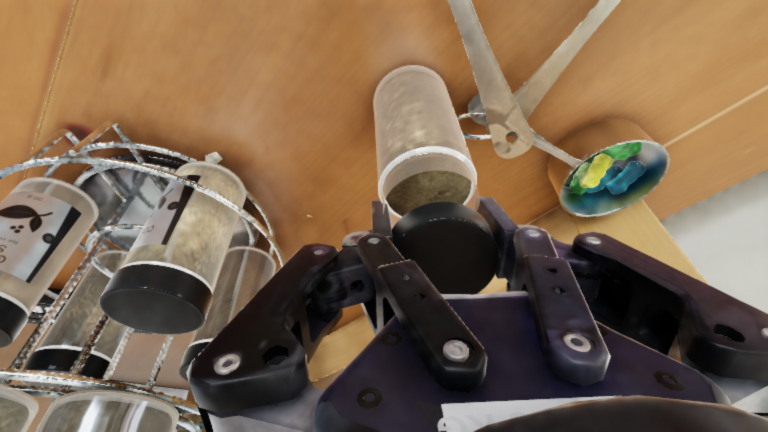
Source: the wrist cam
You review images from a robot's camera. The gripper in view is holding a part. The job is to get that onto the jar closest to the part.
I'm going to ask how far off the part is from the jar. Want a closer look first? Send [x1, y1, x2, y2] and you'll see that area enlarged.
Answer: [300, 140, 510, 350]
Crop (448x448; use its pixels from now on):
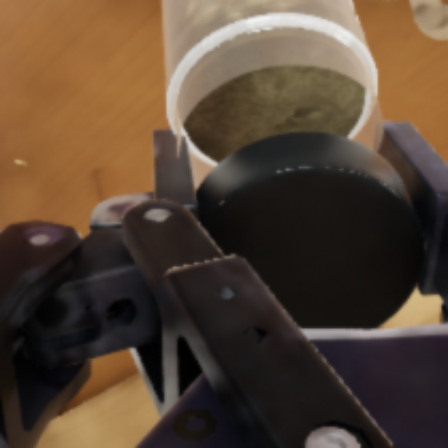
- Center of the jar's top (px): (273, 109)
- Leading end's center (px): (297, 227)
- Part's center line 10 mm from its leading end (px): (304, 259)
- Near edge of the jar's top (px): (259, 38)
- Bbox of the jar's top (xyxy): [181, 35, 365, 172]
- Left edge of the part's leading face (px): (188, 248)
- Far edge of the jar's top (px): (285, 169)
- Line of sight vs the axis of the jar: 44 degrees
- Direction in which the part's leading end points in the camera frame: [0.00, -0.52, 0.85]
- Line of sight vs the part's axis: 37 degrees
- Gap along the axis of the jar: 18.4 mm
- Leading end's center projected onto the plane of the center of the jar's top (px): (284, 161)
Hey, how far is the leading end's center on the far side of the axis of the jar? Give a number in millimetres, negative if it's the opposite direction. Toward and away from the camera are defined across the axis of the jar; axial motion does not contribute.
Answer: 15.7
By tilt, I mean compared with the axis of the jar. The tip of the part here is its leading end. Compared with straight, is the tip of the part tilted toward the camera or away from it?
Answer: The tip is tilted 15° away from the camera.
